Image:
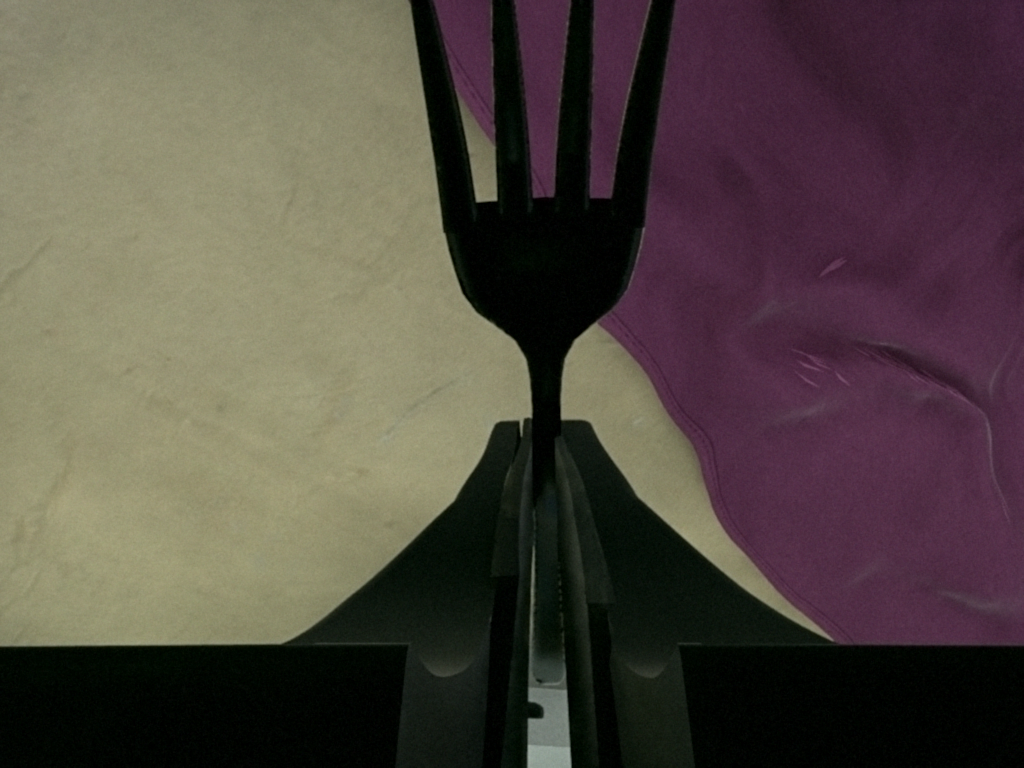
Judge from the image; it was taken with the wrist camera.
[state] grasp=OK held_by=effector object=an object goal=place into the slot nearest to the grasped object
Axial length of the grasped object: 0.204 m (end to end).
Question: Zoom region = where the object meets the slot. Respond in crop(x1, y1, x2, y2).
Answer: crop(490, 600, 650, 760)
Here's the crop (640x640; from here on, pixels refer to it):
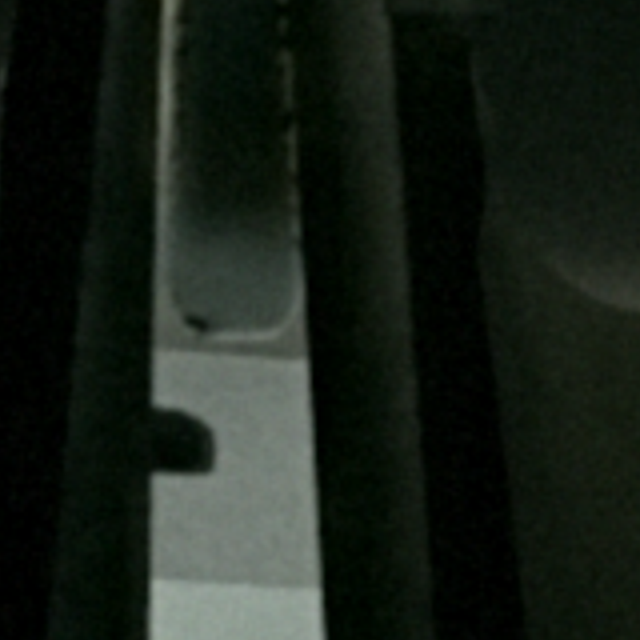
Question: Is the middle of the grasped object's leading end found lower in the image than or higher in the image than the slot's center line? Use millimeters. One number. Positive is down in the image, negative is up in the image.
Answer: -3
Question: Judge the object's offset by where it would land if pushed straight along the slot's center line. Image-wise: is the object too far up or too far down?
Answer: Too far up
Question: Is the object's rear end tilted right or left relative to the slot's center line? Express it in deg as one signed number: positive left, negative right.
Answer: 17
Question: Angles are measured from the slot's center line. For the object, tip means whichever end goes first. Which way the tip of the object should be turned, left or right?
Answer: It should be turned to the left.
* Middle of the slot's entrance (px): (132, 437)
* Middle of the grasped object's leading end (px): (234, 331)
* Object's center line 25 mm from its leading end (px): (234, 206)
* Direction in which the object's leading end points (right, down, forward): [0.03, 0.56, 0.83]
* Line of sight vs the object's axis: 17 degrees
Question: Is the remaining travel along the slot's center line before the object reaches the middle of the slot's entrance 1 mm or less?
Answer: No
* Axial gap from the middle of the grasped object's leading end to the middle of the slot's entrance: 14 mm
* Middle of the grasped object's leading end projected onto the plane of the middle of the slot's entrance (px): (174, 392)
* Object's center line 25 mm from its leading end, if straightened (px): (358, 207)
